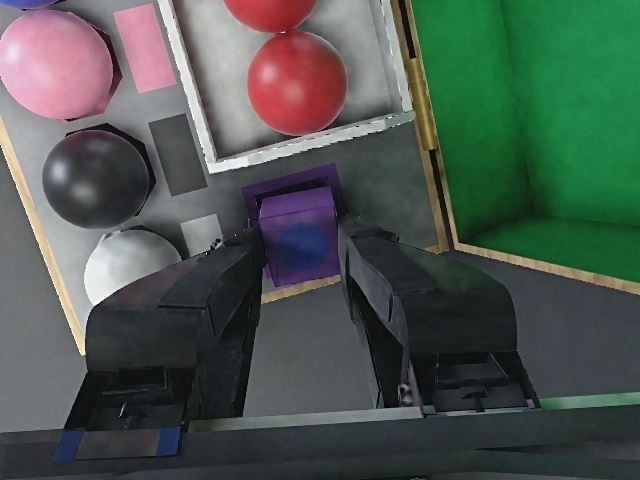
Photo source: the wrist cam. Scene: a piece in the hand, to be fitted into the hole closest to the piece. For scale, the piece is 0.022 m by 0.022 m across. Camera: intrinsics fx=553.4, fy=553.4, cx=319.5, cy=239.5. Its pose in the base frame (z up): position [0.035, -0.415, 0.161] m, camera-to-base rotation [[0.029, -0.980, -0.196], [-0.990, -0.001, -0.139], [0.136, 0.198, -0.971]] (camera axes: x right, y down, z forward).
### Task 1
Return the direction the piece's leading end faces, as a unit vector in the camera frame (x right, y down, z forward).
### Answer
[-0.04, -0.34, 0.94]
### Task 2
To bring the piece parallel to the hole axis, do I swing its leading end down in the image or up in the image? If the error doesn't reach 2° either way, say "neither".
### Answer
down
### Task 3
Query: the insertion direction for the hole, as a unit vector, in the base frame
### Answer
[0.00, 0.00, -1.00]
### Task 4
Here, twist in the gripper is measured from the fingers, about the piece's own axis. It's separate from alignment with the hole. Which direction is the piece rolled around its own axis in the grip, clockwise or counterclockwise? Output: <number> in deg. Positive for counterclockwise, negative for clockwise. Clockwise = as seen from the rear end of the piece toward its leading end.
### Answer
8
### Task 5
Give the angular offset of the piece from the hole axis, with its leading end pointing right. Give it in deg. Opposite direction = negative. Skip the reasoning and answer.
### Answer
5
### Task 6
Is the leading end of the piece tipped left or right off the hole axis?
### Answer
right
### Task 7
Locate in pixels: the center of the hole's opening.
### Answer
(300, 221)
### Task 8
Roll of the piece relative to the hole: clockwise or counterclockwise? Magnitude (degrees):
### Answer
clockwise, 2°
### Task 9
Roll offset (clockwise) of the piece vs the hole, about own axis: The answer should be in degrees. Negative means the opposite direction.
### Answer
2
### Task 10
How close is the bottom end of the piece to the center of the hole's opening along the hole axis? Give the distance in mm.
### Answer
Hard to tell when looking along the axis: roughly 0 to 11 mm. A side view would help.
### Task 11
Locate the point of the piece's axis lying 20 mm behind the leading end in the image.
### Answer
(303, 245)
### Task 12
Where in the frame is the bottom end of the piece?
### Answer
(302, 223)
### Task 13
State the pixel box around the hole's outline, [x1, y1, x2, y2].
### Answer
[253, 176, 345, 266]
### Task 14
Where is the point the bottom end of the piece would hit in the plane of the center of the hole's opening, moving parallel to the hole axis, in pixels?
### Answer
(301, 221)
